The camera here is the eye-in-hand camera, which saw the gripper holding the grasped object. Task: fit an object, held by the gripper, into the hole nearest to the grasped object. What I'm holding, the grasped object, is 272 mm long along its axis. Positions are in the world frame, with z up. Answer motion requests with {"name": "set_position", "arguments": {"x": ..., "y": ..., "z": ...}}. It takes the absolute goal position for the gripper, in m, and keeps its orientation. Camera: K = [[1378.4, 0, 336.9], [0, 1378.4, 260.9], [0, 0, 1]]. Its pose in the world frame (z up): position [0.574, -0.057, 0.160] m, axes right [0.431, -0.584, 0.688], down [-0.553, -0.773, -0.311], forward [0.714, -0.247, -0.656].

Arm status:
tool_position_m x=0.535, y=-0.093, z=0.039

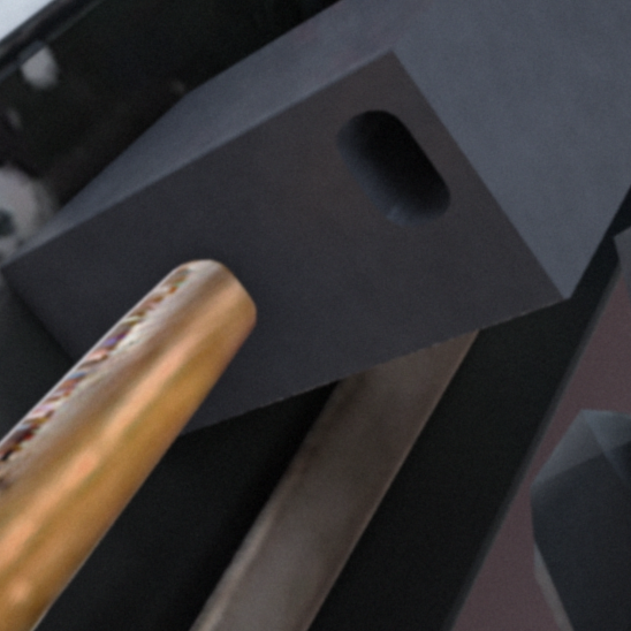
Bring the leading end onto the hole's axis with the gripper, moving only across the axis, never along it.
{"name": "set_position", "arguments": {"x": 0.535, "y": -0.092, "z": 0.063}}
